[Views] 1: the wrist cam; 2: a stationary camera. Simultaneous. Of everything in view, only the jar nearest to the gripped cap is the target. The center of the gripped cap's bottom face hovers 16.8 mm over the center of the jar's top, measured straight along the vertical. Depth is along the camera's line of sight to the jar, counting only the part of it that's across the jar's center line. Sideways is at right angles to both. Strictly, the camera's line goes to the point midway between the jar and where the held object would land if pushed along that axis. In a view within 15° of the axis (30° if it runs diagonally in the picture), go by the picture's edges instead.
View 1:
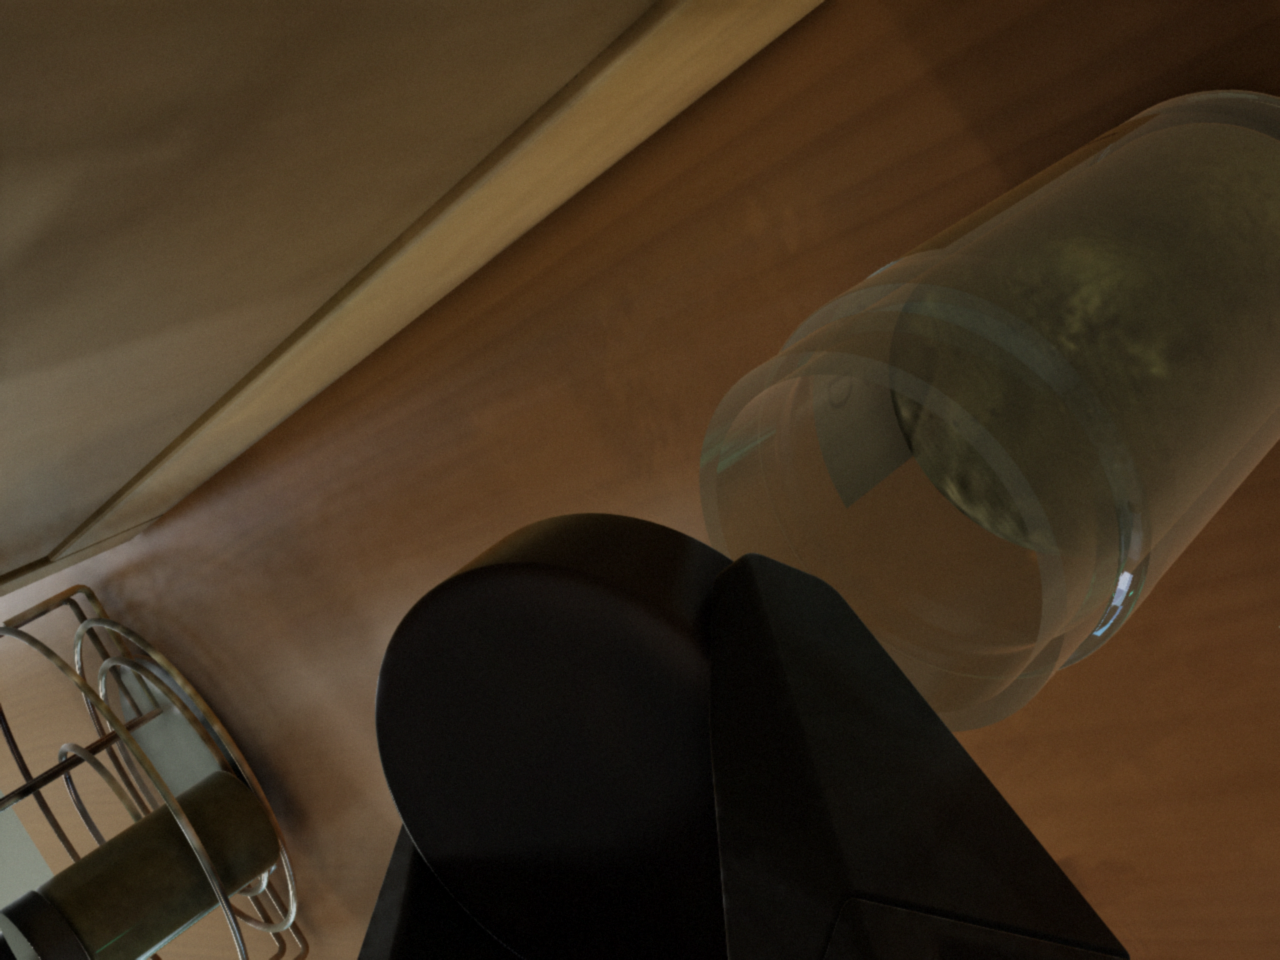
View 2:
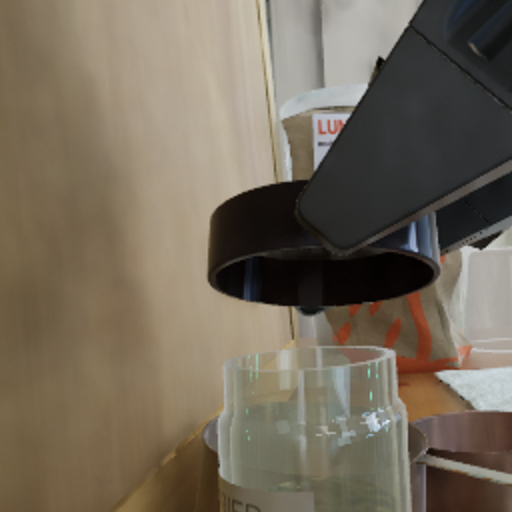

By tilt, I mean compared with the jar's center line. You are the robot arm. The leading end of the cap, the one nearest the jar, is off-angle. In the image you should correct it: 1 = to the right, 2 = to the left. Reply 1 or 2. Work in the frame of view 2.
1
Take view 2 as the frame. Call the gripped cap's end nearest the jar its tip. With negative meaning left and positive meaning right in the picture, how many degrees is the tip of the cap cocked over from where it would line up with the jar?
-1.7°
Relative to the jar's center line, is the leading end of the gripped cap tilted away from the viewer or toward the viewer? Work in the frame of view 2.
toward
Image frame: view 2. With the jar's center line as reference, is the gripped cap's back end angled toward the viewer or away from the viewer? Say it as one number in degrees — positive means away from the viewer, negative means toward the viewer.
16.1
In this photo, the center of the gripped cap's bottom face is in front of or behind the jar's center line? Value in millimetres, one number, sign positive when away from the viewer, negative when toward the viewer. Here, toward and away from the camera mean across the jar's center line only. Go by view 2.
-21.0
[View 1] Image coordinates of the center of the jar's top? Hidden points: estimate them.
(865, 550)
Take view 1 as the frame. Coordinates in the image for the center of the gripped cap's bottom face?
(638, 729)
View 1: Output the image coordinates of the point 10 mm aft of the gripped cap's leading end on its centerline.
(585, 787)
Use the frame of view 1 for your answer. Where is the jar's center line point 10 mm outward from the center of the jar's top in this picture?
(800, 604)
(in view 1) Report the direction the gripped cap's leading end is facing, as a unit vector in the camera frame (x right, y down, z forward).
[0.46, -0.35, 0.82]
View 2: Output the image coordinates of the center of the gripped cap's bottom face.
(325, 281)
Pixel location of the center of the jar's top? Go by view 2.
(310, 357)
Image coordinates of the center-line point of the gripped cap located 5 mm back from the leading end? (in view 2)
(324, 256)
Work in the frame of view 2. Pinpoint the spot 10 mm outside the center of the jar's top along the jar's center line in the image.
(307, 311)
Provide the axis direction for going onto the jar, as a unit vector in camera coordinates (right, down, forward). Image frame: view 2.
[0.06, 1.00, -0.07]
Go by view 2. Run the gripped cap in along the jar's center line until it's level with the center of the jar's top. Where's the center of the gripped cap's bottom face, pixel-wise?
(329, 370)
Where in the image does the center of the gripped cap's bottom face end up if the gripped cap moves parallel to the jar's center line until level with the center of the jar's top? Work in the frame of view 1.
(746, 639)
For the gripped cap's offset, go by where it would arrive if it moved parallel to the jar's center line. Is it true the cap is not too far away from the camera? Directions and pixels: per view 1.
No
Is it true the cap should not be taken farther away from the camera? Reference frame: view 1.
Yes
